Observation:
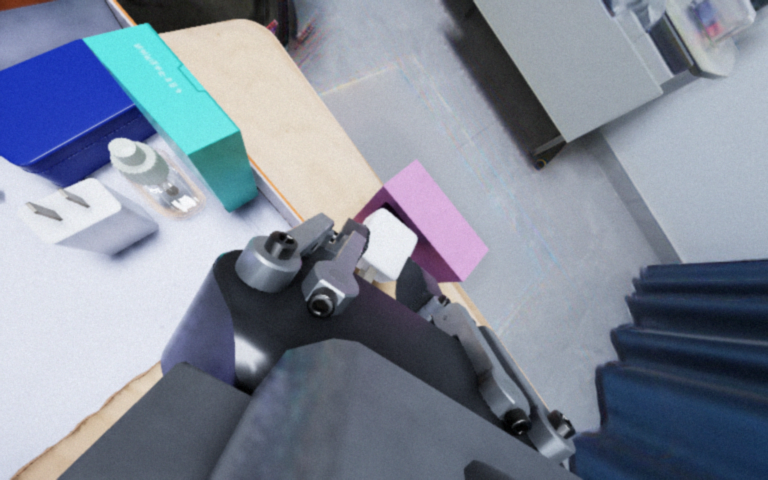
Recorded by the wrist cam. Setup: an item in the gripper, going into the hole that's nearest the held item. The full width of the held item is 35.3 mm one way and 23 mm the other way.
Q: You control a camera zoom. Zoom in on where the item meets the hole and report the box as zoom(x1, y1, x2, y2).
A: zoom(280, 150, 450, 320)
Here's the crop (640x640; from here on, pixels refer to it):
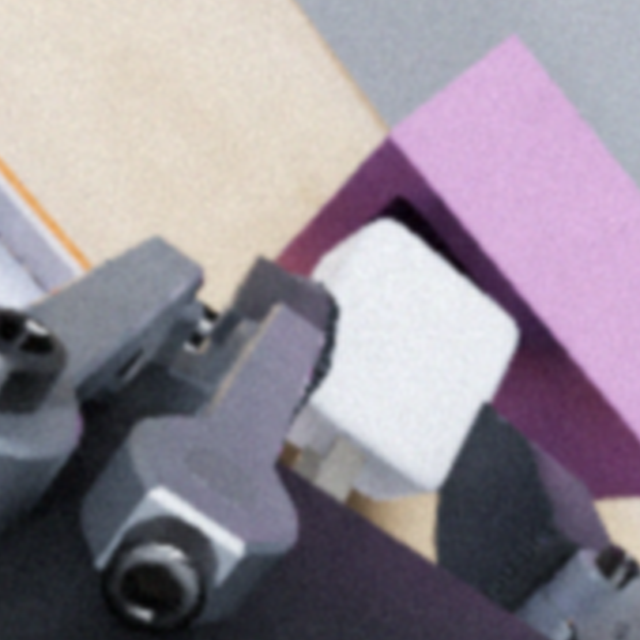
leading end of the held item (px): (427, 283)
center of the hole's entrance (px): (438, 285)
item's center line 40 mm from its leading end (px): (329, 461)
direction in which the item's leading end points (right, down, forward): [0.43, -0.77, 0.47]
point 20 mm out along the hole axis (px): (370, 347)
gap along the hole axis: 7.0 mm
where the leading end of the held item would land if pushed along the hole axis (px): (452, 261)
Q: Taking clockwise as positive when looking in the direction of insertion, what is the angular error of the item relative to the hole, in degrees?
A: 5°
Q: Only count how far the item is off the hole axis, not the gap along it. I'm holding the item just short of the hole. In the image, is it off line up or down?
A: up
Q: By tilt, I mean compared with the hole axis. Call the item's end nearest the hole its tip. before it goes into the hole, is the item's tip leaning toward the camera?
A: no
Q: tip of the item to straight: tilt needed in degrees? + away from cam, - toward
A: -6°
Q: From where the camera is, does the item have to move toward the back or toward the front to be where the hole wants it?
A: back
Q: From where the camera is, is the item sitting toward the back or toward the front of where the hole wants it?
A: front
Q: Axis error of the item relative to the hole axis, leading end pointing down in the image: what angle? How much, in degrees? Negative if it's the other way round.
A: -16
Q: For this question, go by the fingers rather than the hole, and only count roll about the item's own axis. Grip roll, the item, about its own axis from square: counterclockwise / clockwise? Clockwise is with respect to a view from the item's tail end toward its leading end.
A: clockwise
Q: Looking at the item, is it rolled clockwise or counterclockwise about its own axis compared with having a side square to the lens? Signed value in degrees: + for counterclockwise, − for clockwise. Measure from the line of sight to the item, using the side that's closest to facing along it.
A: -20
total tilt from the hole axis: 17°
